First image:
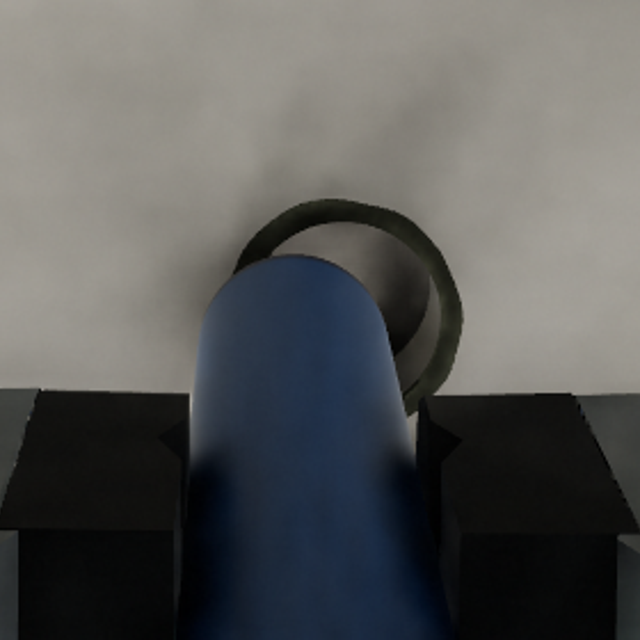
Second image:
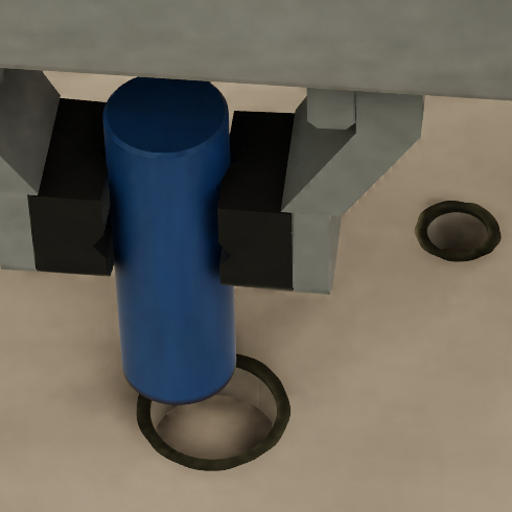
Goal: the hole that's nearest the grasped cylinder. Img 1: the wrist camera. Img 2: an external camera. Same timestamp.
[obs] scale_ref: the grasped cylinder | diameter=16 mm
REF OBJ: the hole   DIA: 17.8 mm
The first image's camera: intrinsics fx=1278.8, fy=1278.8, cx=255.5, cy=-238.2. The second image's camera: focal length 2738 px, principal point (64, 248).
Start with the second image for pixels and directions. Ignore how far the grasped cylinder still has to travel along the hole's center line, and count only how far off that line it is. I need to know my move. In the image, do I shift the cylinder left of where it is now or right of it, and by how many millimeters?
Right of it, 4.5 mm

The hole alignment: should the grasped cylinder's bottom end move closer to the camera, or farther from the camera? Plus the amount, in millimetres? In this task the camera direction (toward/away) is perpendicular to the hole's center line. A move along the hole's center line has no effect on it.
closer, 2.1 mm

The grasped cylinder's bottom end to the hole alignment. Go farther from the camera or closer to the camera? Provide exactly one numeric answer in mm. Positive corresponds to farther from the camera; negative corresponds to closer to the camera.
-2.1
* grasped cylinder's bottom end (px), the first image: (292, 346)
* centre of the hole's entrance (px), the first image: (342, 320)
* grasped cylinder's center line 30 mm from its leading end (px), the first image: (308, 574)
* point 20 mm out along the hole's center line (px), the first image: (361, 441)
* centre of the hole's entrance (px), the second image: (213, 409)
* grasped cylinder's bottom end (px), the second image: (179, 363)
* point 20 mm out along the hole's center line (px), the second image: (209, 316)
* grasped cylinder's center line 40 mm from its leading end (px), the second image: (168, 161)
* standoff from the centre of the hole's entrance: 7.9 mm
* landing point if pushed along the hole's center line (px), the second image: (181, 399)
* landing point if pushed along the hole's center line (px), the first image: (290, 305)

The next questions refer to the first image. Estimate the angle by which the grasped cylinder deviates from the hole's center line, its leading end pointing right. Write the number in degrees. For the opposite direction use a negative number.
-0.1
